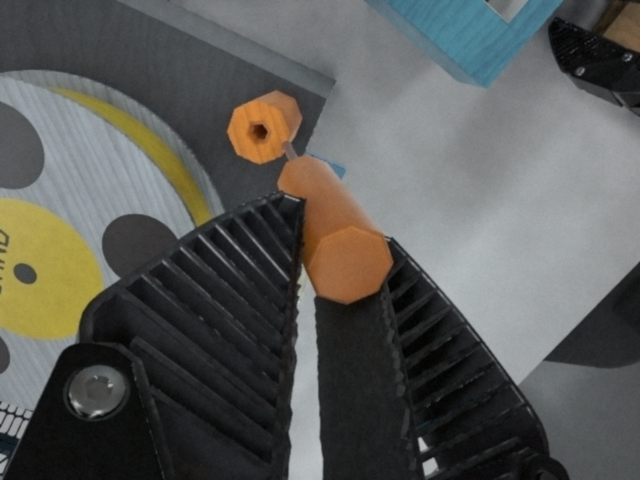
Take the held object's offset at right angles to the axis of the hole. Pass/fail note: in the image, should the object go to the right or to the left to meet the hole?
To the left
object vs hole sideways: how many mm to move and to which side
10.6 mm, left
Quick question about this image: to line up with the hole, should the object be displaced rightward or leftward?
It should be displaced leftward.
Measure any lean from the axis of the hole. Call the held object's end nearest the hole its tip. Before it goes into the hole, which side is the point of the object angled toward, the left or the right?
It's angled toward the left.
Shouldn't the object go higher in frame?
Yes
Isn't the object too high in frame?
No
